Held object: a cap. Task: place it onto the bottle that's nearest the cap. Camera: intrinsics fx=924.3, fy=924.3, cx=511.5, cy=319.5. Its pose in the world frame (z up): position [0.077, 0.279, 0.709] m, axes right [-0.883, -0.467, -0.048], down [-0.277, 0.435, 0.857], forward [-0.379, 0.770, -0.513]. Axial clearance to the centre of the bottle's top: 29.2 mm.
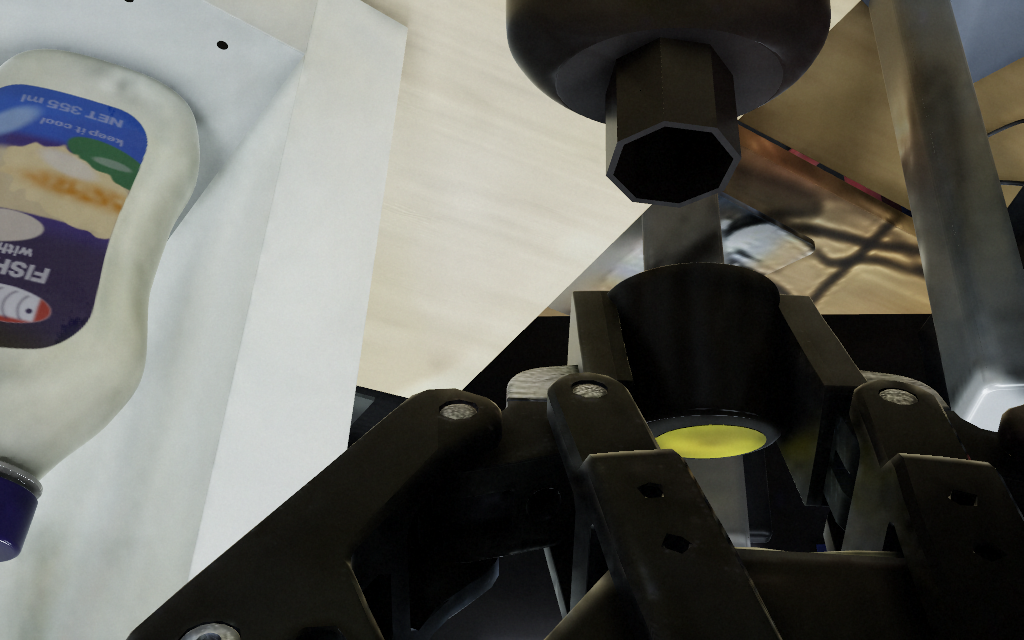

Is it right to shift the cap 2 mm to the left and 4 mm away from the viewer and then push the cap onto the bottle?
No. That move goes the wrong way. Tilt the cap's back end 7 deg toward the viewer, pivoting on its leading end. Move the cap 2 mm to the left and 4 mm toward the viewer. Then push it straight on.
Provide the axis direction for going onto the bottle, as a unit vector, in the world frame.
[0.00, 0.00, -1.00]
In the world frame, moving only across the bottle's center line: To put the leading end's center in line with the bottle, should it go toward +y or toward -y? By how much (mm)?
-y, 2 mm
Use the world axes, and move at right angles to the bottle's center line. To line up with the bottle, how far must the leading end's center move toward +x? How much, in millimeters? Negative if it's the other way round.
4
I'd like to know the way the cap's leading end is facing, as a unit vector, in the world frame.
[0.08, -0.08, -0.99]
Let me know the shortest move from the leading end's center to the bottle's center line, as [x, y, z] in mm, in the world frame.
[3.9, -2.0, 0.0]
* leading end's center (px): (689,302)
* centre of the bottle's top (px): (672,166)
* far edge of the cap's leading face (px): (691,336)
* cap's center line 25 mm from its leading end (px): (698,432)
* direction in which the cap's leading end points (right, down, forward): [0.02, -0.91, 0.42]
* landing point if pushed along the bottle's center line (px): (682,178)
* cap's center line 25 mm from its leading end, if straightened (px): (696,426)
